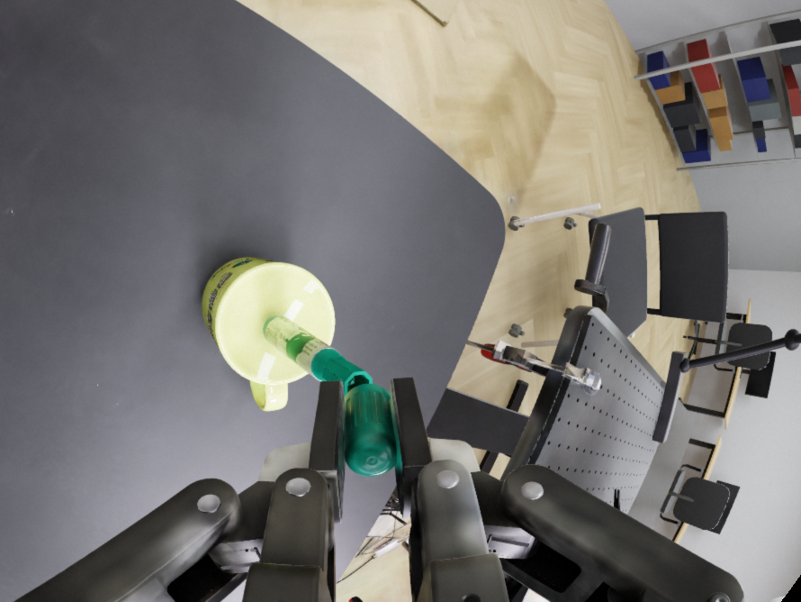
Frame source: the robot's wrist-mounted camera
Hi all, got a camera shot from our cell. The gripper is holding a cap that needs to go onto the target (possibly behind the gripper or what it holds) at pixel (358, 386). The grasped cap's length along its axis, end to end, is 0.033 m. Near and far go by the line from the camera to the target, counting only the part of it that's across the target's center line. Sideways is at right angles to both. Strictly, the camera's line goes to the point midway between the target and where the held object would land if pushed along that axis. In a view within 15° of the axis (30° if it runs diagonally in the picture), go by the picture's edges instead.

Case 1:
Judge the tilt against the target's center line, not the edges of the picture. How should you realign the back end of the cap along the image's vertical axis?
Tilt it up

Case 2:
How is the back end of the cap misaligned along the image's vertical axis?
Tilted down

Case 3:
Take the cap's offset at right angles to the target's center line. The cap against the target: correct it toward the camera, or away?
away

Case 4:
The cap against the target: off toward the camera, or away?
toward the camera

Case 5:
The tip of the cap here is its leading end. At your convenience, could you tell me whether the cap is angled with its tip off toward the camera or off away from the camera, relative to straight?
Away

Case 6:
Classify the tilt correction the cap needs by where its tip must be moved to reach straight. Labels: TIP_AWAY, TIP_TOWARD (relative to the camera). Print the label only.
TIP_TOWARD

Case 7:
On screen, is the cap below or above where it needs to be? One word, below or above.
below

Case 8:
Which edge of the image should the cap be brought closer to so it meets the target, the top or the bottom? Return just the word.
top
